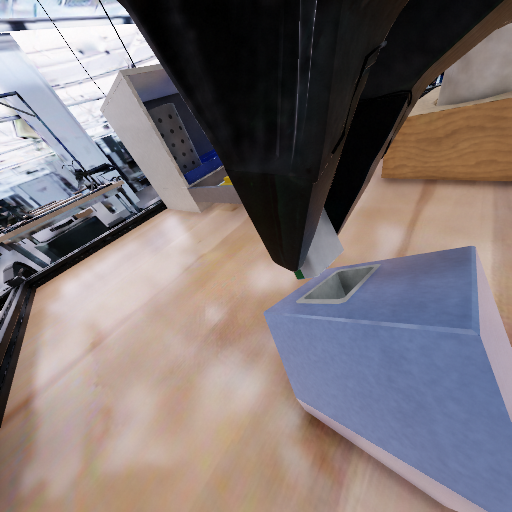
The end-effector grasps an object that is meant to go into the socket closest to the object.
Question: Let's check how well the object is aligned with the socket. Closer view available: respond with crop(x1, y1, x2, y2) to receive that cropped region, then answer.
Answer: crop(210, 190, 390, 370)
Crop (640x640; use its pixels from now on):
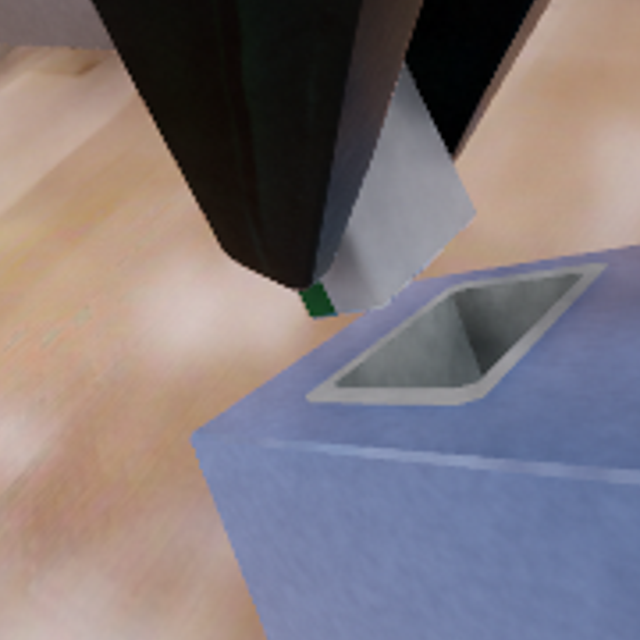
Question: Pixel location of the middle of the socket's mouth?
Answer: [461, 328]
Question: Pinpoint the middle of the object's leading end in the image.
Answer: [398, 267]
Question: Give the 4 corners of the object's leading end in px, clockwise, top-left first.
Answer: [306, 324], [406, 235], [483, 216], [386, 311]
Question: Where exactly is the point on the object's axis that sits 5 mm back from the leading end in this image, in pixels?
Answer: [380, 230]
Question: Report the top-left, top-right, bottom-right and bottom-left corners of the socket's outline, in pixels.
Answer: [327, 388], [455, 290], [586, 271], [472, 388]
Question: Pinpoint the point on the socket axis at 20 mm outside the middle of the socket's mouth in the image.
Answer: [399, 163]
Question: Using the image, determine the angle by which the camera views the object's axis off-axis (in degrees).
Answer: 74.5°
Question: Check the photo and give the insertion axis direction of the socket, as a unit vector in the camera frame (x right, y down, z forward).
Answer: [0.36, 0.93, 0.02]
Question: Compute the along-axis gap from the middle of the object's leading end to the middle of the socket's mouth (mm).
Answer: 8 mm
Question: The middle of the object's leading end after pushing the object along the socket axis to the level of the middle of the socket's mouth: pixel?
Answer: [422, 330]
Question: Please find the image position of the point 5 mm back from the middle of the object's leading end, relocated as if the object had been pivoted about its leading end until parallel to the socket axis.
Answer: [383, 229]
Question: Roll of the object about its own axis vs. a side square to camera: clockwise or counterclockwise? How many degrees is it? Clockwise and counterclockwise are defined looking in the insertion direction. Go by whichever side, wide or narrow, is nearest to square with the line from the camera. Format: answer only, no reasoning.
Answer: Clockwise, 35.9°
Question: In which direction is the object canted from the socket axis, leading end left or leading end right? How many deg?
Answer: Right, 5.0°
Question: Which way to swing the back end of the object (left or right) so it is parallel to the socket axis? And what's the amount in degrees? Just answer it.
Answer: Right, 5.0°
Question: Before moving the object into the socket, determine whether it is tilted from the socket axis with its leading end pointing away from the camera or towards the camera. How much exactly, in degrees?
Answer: Away, 4.6°
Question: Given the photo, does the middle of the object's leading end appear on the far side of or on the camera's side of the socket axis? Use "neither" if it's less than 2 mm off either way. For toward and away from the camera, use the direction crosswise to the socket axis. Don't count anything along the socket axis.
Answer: Far side
